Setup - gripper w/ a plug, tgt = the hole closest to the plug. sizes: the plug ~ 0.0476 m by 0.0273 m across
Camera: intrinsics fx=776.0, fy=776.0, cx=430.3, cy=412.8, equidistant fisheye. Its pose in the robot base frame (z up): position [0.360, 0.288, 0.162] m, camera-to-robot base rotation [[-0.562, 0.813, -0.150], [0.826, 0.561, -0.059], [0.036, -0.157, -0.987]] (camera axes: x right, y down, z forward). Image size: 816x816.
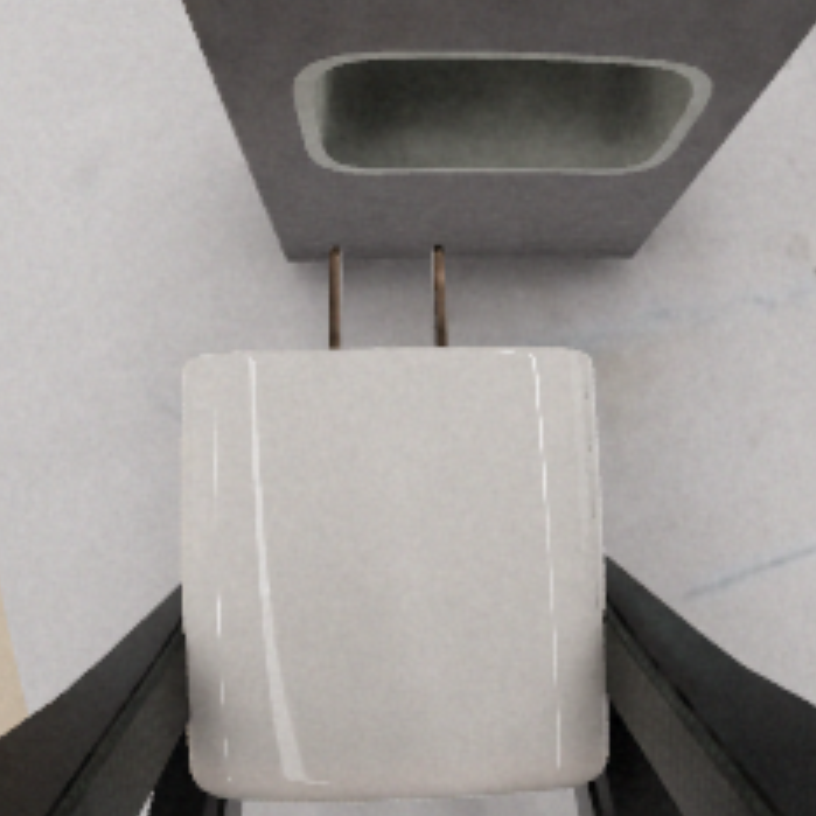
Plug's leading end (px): (386, 247)
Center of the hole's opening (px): (501, 119)
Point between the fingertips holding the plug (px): (392, 605)
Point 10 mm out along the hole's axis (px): (506, 185)
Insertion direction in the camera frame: [-0.03, -0.99, 0.16]
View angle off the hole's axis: 59.6°
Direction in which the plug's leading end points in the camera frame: [-0.03, -0.98, 0.18]
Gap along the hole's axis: 17.8 mm
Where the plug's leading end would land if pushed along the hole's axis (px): (384, 128)
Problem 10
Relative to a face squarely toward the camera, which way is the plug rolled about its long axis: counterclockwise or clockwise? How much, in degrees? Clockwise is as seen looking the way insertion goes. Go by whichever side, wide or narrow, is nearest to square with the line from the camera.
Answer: Clockwise, 0.7°
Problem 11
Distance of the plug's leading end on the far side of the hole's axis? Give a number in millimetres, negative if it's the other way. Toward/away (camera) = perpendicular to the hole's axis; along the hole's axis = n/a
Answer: 1.0
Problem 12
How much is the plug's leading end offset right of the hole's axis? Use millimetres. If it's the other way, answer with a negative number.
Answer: -15.9
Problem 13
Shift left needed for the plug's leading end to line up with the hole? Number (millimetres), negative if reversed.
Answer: -15.9
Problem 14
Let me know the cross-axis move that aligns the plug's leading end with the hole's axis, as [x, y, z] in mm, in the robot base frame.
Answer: [-9.3, 12.7, 2.1]
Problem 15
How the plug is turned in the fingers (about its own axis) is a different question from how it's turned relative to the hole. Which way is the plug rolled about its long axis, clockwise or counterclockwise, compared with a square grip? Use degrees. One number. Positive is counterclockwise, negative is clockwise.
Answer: -1.2
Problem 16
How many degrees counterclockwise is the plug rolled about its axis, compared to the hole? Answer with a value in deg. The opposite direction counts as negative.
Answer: -1.5
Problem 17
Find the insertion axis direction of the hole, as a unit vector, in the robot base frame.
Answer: [-0.81, -0.59, 0.00]
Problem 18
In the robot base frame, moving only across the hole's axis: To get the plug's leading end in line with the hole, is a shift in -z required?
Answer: No
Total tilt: 1.2°
